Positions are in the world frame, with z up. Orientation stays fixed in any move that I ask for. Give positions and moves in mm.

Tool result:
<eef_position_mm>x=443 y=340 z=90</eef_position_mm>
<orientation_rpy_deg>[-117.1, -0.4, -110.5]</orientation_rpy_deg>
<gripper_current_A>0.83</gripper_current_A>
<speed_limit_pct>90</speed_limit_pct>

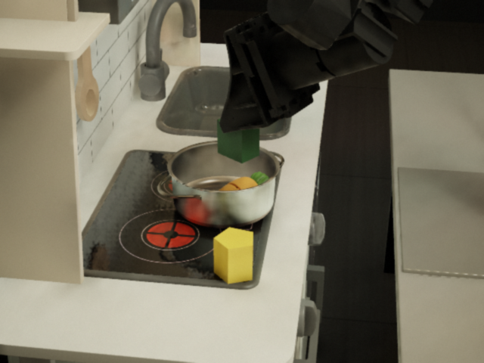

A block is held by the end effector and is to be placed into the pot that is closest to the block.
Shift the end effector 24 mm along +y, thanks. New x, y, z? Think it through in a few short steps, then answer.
Now at x=443 y=340 z=90
Move by x=0 y=24 z=0
x: 443 + 0 = 443
y: 340 + 24 = 364
z: 90 + 0 = 90
Final answer: x=443 y=364 z=90
